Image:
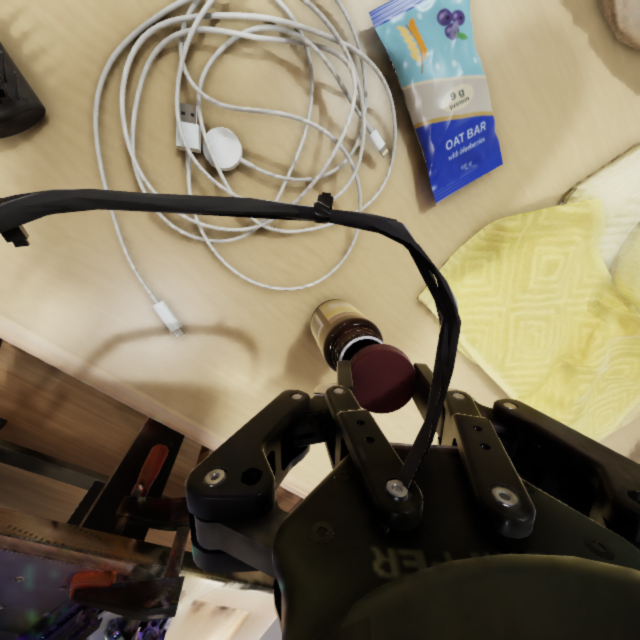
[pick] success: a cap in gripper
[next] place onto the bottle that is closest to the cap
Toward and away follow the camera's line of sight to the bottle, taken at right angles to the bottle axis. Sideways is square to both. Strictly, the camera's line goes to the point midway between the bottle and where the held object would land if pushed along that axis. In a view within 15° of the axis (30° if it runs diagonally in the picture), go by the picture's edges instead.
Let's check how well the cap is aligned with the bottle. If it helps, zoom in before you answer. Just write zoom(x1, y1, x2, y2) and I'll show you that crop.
zoom(310, 310, 430, 430)
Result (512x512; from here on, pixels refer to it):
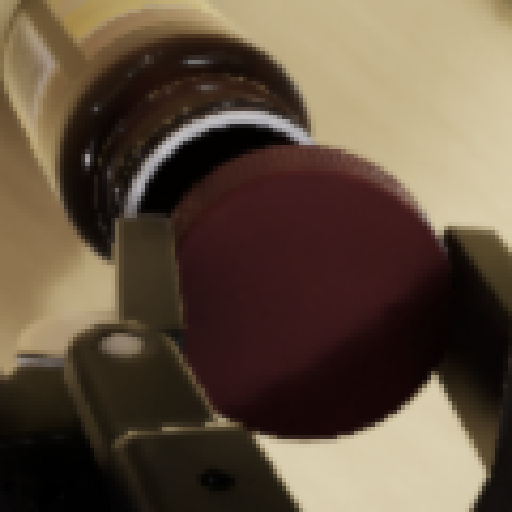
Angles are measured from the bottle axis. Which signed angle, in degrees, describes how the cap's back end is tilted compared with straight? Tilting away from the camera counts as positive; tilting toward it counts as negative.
-12°
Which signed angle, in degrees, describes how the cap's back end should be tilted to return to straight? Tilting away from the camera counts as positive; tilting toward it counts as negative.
+12°
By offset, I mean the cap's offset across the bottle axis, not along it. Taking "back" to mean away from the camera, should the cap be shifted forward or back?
forward
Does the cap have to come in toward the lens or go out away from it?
in
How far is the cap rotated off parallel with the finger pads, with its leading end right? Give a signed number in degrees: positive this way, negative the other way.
0
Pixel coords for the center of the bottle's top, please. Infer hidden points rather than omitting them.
(231, 216)
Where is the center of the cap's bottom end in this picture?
(294, 278)
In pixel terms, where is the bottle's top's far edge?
(289, 289)
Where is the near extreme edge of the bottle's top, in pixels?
(169, 139)
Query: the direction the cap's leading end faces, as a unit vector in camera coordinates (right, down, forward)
[0.05, -0.23, 0.97]
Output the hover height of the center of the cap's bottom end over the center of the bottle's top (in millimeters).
17.4 mm
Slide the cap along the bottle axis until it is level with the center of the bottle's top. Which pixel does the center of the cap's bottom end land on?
(251, 224)
